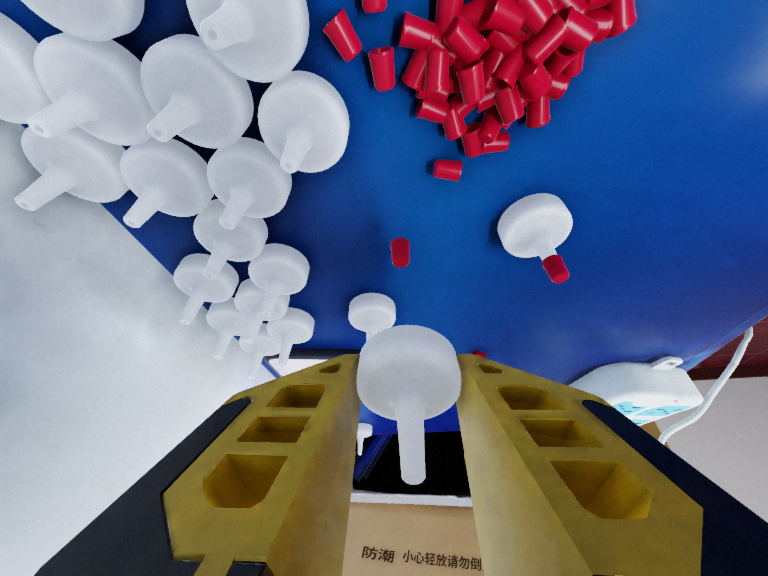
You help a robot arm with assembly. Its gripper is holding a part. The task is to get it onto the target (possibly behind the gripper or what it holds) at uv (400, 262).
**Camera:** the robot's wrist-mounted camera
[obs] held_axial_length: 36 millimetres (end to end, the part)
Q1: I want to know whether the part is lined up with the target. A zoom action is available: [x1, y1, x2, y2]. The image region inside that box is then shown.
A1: [280, 180, 550, 450]
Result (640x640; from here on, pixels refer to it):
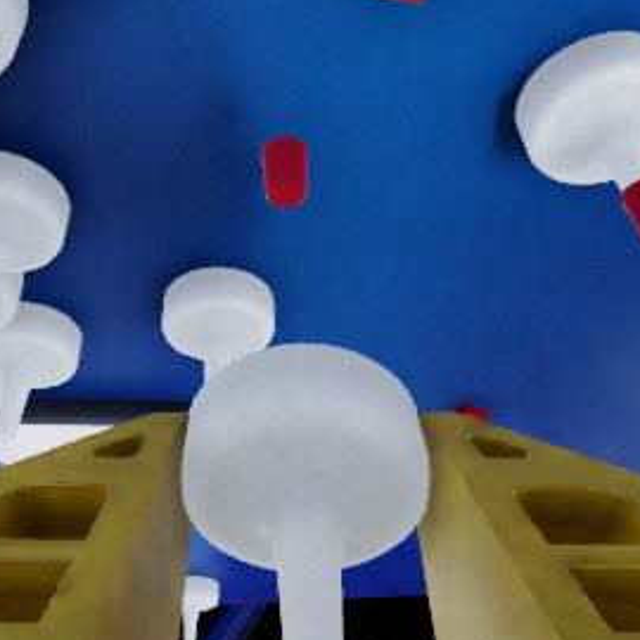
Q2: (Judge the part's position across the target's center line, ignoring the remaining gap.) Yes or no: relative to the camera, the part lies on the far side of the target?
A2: Yes
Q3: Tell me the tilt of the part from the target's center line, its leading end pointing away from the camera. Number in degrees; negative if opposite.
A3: 18
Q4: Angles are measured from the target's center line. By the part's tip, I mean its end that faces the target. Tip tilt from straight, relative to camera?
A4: 18° away from the camera.
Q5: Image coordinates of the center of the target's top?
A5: [286, 196]
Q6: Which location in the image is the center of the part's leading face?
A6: [301, 433]
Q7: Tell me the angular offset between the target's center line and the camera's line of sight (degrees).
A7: 45
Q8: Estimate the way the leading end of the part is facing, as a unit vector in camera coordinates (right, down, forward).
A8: [0.03, -0.51, 0.86]
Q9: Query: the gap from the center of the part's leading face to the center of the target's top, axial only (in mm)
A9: 39.1
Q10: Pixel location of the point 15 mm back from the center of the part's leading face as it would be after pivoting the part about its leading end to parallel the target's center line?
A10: [308, 543]
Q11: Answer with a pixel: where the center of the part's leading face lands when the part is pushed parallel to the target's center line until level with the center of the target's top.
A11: [289, 228]
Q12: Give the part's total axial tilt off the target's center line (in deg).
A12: 18
